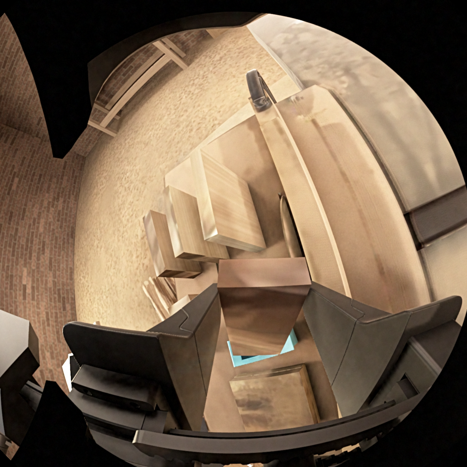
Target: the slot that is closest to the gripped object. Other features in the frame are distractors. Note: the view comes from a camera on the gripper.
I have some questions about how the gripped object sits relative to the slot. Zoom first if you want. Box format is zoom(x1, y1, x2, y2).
zoom(160, 247, 380, 467)
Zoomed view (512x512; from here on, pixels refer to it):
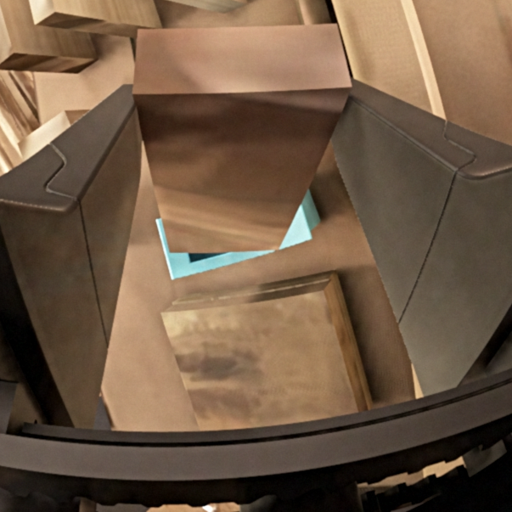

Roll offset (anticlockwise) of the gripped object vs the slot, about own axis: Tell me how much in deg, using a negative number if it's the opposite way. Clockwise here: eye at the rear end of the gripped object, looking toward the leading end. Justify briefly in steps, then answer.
Across its leading end, its midline runs from [170, 234] to [277, 231]
Matched to the slot, that would run from [171, 246] to [274, 219]
So it's rolled about 15° clockwise
=> -15

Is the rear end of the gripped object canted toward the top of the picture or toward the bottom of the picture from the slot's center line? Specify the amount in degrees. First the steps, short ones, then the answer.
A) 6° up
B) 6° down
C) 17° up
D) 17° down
Leading end at [223, 233]
50 mm back along its center line: [229, 187]
If it were straight, that would be at [226, 234]
The difference has a component of 46.5 px toward the top of the picture
At about 3.2 px/mm, that's 46.5 / 3.2 = 14.5 mm
Its rear end leans asin(14.5 / 50) = 17° that way, so its leading end points toward the bottom of the picture
=> C

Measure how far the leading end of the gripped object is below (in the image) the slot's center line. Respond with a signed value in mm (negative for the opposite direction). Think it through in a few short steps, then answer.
Leading end at [223, 233], slot at [230, 234]
Gap along the axis ≈ 33.3 mm
Pushed straight in, it lands at [222, 233]
Its miss has a component of 1.9 px toward the top of the picture
Scale that way ≈ 2.12 px/mm
Offset = 1.9 / 2.12 = 0.9 mm
=> -0.9

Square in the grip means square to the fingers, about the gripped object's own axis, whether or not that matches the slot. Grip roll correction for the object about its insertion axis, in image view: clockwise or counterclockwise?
counterclockwise

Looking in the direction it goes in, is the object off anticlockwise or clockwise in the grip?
clockwise

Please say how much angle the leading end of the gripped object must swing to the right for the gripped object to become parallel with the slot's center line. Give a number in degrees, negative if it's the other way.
1
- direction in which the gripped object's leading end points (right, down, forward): [0.06, 0.72, 0.69]
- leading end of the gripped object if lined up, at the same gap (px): [232, 235]
